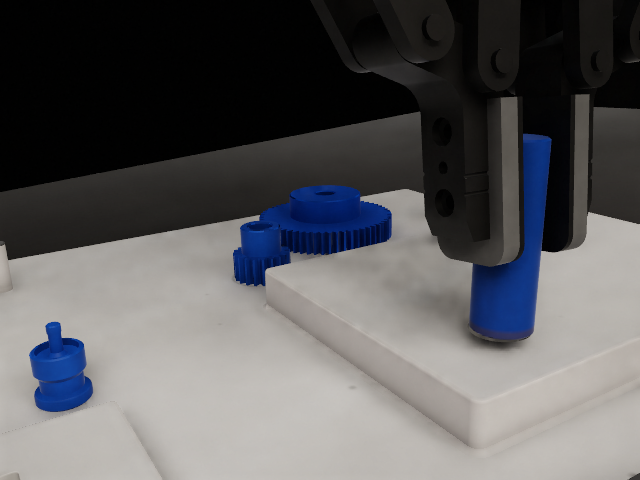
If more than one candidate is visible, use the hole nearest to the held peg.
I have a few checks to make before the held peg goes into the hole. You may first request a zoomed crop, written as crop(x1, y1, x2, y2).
crop(410, 250, 610, 450)
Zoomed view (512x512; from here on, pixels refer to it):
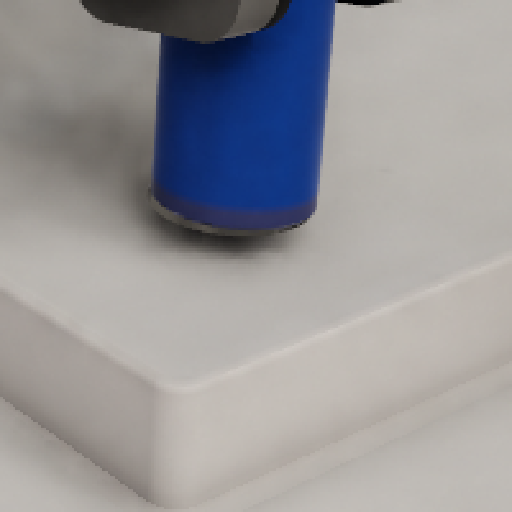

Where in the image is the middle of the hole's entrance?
x=229, y=199

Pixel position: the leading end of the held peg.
x=232, y=200

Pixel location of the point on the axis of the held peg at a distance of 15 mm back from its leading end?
x=243, y=57

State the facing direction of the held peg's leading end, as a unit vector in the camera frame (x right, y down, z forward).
[0.00, 0.97, 0.26]

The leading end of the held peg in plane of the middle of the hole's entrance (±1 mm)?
No

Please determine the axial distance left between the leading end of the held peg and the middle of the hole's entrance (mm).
4.1 mm

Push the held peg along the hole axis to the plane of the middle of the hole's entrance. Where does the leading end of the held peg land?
x=230, y=237

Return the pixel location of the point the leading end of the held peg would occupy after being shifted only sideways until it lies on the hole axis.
x=231, y=163

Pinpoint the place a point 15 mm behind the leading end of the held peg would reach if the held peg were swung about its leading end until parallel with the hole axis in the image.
x=240, y=59

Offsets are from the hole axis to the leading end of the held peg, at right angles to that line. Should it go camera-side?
No.

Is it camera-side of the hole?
Yes.

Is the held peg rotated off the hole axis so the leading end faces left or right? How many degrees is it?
Left, 1°

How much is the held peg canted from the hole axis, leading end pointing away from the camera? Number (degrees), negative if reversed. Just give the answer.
-3

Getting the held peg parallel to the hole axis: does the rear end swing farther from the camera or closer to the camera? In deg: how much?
Closer, 3°

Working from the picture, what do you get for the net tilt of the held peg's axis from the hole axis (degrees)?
3°

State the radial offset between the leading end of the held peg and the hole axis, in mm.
9.1 mm
